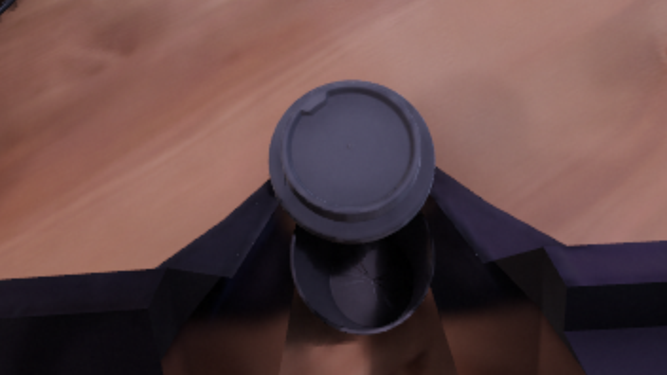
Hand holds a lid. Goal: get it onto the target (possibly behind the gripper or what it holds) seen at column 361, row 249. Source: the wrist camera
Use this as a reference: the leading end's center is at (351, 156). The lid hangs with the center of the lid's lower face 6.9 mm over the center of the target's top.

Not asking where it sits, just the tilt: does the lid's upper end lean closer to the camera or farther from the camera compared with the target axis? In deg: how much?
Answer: closer, 2.2°
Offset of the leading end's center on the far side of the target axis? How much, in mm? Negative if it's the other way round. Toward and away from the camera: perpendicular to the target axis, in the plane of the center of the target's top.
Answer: 17.6
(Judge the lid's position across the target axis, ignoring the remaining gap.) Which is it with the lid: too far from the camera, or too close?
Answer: Too far from the camera, 17.6 mm.
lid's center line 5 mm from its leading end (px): (350, 148)
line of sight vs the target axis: 13.4°
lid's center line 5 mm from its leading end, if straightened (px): (348, 147)
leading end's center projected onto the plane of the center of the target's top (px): (354, 168)
